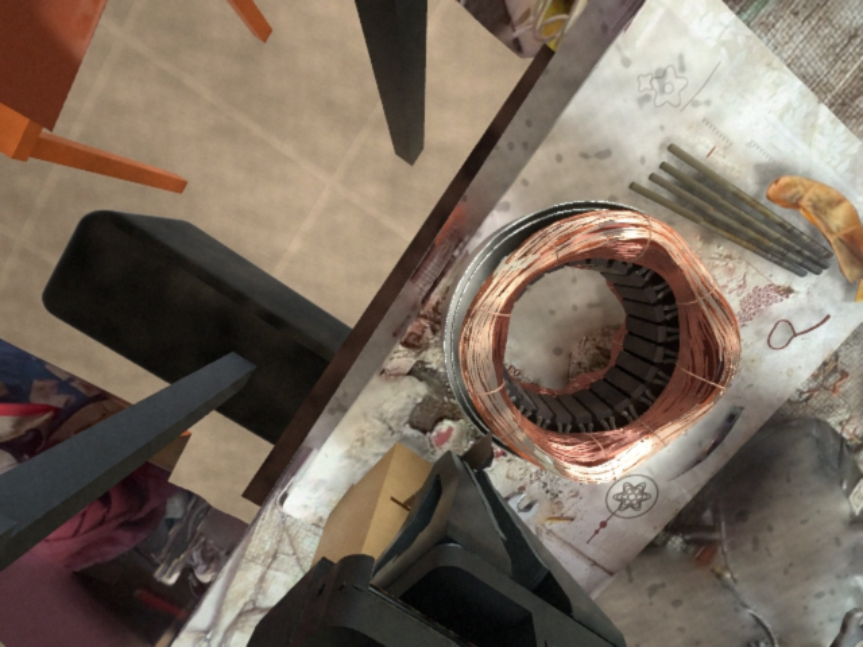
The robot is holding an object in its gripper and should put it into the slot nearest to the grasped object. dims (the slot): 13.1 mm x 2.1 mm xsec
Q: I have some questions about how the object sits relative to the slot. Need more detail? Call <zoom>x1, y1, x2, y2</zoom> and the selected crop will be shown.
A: <zoom>360, 450, 500, 590</zoom>
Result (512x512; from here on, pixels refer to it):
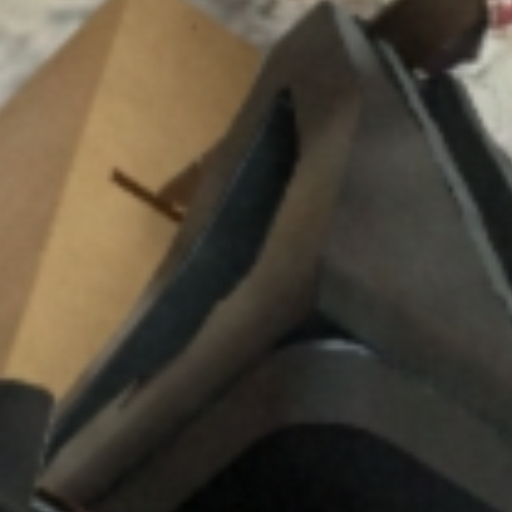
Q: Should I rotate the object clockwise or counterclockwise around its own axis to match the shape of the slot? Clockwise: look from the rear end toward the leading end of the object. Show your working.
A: Across its leading end, its midline runs from (156, 194) to (229, 225)
Matched to the slot, that would run from (157, 187) to (228, 232)
So it's rolled about 11° counterclockwise
Answer: Clockwise
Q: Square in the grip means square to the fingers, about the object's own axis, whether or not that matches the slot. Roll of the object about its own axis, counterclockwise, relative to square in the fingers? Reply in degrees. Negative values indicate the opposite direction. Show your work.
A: Across its leading end, its midline runs from (156, 194) to (229, 225)
Square in the fingers, that would run from (157, 187) to (228, 232)
So it's rolled about 10° counterclockwise
Answer: 10
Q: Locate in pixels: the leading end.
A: (193, 209)
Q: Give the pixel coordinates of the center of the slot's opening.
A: (149, 198)
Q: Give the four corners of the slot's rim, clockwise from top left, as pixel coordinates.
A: (113, 167), (188, 216), (185, 229), (109, 180)
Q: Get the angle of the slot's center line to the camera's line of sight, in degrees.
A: 44°
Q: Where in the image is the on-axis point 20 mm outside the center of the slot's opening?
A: (232, 124)
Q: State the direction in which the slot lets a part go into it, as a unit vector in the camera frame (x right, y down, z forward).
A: [-0.59, 0.69, 0.41]
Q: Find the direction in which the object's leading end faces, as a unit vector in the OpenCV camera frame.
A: [-0.58, 0.69, 0.42]
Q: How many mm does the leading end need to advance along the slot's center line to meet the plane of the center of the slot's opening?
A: 5.7 mm
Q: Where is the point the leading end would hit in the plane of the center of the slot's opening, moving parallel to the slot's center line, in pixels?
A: (169, 230)
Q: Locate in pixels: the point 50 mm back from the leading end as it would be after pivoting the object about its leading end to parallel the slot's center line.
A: (426, 8)
